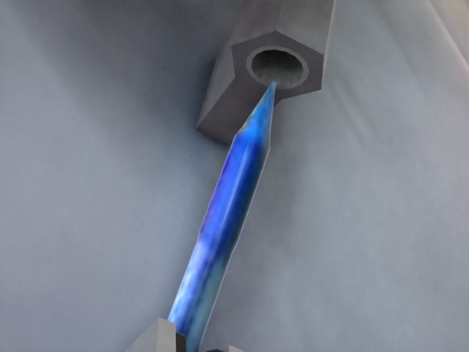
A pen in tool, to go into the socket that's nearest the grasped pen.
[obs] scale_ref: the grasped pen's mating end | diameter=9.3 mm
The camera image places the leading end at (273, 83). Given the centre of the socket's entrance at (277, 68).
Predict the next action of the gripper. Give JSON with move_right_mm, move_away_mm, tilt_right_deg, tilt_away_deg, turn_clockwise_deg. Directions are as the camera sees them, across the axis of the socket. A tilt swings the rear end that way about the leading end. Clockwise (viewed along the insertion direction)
{"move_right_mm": 0.0, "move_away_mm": -2.8, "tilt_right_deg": 6, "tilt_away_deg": -9, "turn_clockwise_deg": 0}
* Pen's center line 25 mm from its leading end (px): (244, 166)
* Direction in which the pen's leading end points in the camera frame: [0.32, -0.89, 0.34]
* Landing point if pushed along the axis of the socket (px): (275, 75)
